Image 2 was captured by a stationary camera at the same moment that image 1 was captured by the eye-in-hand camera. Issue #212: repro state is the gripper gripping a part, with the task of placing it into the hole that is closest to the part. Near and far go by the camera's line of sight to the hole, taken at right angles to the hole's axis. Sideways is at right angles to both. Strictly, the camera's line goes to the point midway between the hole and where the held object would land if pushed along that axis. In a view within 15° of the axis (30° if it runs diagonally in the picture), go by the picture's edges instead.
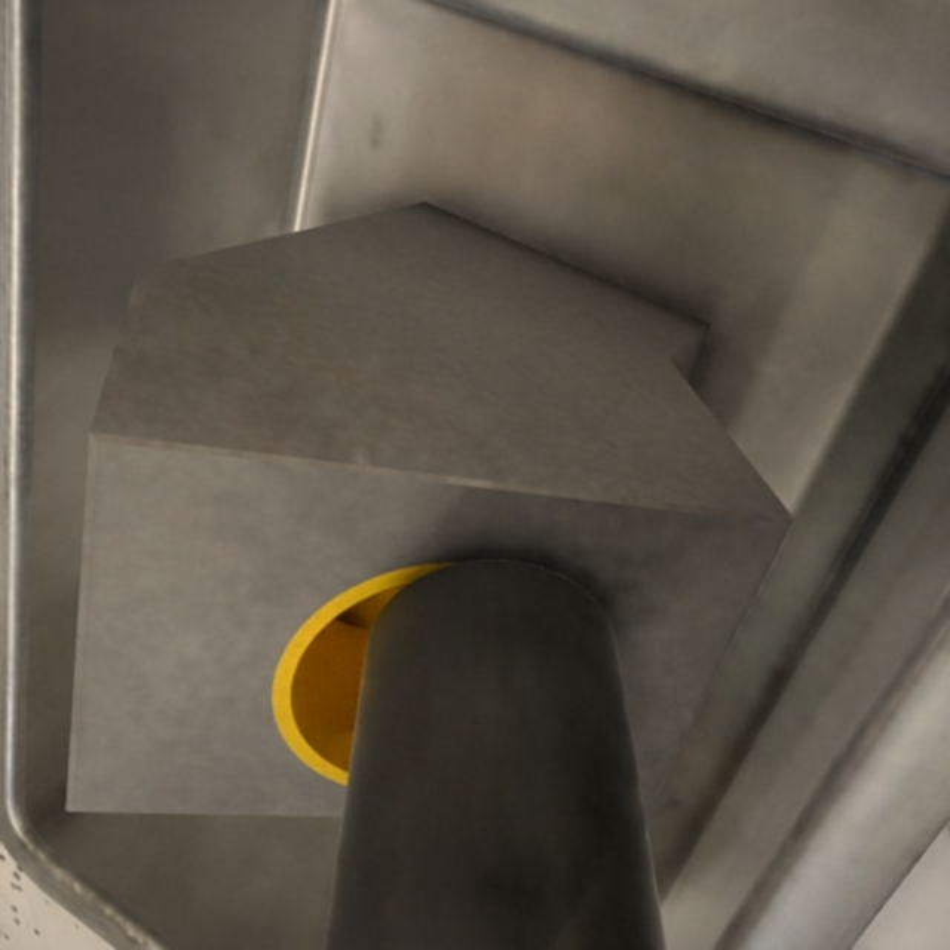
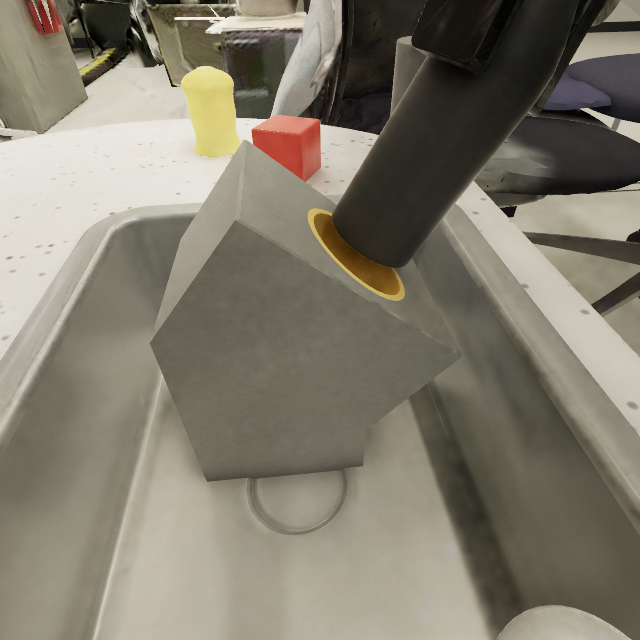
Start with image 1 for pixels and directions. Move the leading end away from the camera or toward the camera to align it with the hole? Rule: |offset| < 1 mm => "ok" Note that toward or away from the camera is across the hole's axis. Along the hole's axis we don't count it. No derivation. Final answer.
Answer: Away
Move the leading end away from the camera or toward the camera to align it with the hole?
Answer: Away
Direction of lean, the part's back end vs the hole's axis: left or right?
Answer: Left
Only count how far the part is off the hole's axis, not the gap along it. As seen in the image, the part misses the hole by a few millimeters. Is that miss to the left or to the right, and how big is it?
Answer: To the right, 8 mm
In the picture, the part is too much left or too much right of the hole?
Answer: Too much right
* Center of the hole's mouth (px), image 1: [433, 688]
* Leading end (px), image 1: [491, 653]
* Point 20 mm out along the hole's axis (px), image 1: [457, 810]
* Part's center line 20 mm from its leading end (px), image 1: [492, 778]
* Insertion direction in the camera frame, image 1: [-0.18, -0.54, 0.82]
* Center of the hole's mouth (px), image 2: [358, 252]
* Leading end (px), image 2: [369, 239]
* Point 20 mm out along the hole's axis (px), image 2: [400, 207]
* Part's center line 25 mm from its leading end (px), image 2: [411, 178]
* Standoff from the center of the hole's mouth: 3 mm
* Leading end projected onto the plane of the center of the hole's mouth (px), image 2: [363, 245]
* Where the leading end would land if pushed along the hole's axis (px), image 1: [486, 636]
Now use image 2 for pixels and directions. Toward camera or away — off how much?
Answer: 11 mm away from the camera.
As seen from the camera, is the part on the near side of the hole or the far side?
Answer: far
